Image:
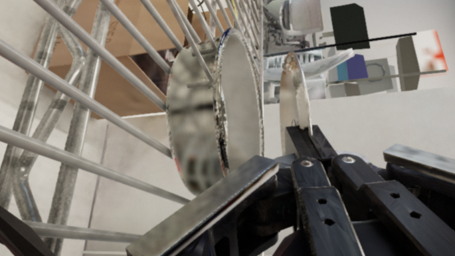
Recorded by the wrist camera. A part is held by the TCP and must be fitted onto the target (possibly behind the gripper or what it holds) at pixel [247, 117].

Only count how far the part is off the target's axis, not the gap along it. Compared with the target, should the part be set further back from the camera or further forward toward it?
Further forward
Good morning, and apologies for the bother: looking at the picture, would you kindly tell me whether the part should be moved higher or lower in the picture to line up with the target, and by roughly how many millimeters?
Higher, by 11.9 mm
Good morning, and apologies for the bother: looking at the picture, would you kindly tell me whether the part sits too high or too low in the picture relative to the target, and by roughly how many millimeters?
Too low, by 11.9 mm
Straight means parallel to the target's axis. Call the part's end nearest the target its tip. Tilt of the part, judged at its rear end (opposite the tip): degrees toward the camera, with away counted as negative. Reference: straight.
-14°
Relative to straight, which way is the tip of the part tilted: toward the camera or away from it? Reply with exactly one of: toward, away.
toward
